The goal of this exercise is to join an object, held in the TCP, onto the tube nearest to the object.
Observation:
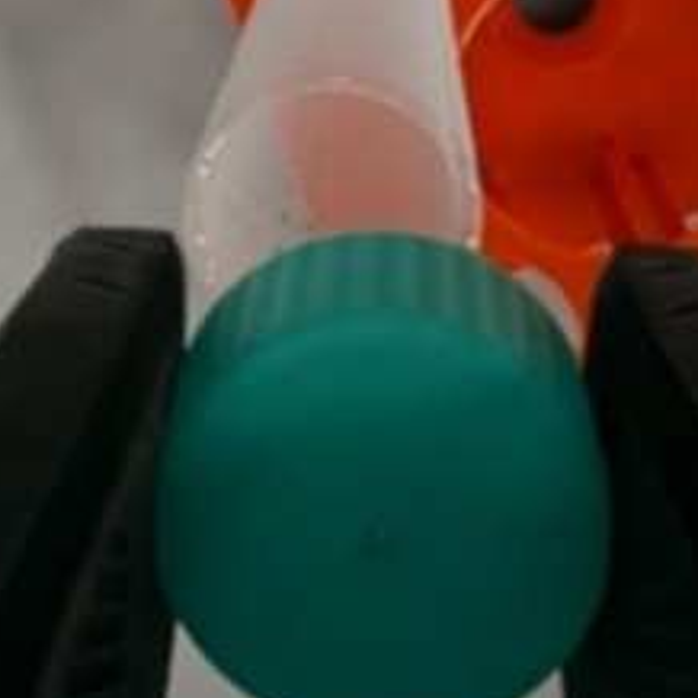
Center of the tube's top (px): [331, 217]
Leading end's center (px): [380, 428]
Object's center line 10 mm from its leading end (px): [379, 530]
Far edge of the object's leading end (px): [371, 621]
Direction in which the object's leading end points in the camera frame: [0.08, -0.16, 0.98]
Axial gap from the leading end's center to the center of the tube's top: 8.4 mm
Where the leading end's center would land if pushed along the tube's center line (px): [380, 359]

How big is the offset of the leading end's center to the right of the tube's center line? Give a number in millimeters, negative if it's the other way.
3.0

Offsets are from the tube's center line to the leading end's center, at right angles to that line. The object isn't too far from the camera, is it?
Yes, it is.

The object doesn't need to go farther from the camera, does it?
No, it doesn't.

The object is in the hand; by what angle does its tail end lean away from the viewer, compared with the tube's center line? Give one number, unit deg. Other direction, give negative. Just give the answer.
0

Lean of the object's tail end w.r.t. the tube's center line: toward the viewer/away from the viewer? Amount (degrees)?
0°
